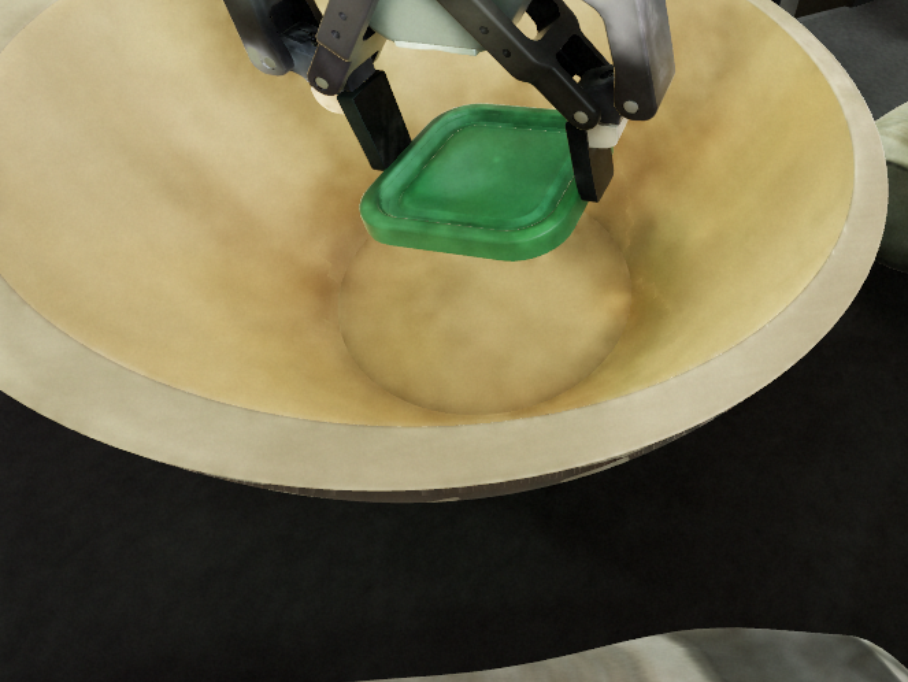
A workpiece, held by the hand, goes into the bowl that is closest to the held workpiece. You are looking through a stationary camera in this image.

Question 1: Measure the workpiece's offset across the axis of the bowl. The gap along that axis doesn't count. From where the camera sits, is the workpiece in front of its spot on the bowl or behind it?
in front
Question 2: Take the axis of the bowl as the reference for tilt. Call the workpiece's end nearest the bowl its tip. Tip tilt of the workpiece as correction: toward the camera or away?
As correction, the tip should be tilted 4° away from the camera.
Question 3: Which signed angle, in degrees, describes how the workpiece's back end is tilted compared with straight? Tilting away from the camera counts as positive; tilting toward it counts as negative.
+4°
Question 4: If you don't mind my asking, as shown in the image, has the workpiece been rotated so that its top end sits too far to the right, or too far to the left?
Its top end sits 13° too far to the left.
